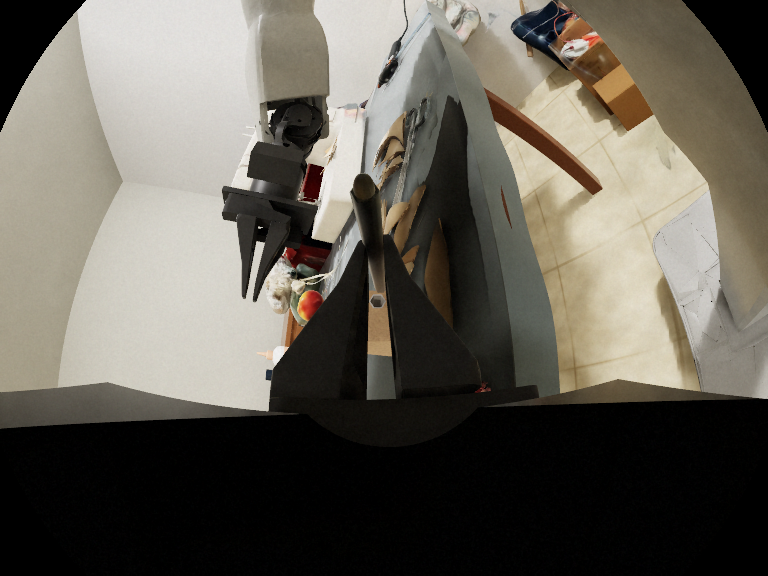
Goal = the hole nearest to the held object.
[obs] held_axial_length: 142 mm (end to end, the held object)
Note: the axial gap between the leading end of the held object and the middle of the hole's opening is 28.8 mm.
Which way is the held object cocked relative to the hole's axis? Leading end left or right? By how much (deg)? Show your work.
Leading end at (380, 287)
50 mm back along its center line: (377, 269)
If it were straight, that would be at (382, 245)
The difference has a component of 4.1 px left
At about 1.72 px/mm, that's 4.1 / 1.72 = 2.4 mm
Its tail end leans asin(2.4 / 50) = 3° that way, so its leading end points right
=> right, 3°
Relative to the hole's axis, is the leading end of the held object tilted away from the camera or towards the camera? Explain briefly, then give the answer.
Leading end at (380, 287)
50 mm back along its center line: (377, 269)
If it were straight, that would be at (382, 245)
The difference has a component of 21.1 px towards the camera
At about 1.38 px/mm, that's 21.1 / 1.38 = 15.3 mm
Its tail end leans asin(15.3 / 50) = 18° that way, so its leading end points away from the camera
=> away
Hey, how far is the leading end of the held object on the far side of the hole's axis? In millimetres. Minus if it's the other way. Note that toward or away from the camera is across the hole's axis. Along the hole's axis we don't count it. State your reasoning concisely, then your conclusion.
Leading end at (380, 287), hole at (377, 301)
Gap along the axis ≈ 28.8 mm
Pushed straight in, it lands at (379, 305)
Its miss has a component of 3.7 px towards the camera
Scale that way ≈ 1.07 px/mm
Offset = 3.7 / 1.07 = 3.5 mm
=> -3.5
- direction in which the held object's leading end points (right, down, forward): [0.02, 0.21, 0.98]
